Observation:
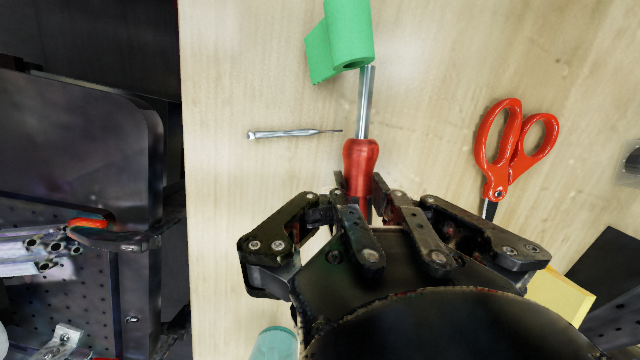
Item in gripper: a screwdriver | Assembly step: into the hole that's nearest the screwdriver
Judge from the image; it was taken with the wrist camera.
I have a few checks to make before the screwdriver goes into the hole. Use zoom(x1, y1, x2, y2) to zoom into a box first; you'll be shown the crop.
zoom(330, 30, 430, 130)
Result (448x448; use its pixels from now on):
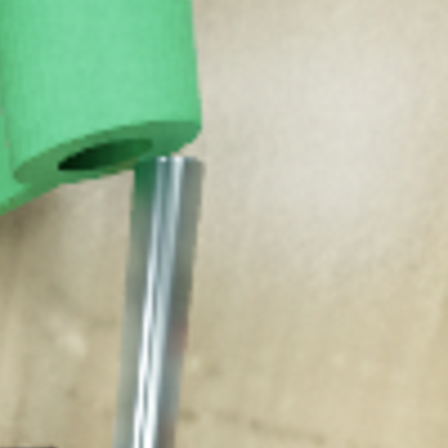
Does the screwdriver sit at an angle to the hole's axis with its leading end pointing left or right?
Right
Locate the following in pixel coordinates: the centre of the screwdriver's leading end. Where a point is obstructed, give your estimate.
(169,163)
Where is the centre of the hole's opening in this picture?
(105,155)
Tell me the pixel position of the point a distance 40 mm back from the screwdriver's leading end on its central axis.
(145,431)
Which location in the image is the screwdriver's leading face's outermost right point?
(205,162)
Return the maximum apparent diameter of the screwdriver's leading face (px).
71 px
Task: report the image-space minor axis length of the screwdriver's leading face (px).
16 px
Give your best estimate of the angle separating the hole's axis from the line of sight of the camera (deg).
78°
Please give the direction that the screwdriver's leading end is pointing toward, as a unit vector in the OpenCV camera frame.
[0.02, -0.95, -0.32]
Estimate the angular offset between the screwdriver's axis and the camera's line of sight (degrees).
78°
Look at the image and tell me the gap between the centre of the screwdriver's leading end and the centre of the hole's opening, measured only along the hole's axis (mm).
2.1 mm
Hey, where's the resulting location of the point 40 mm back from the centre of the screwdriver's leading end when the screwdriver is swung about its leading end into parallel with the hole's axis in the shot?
(196,427)
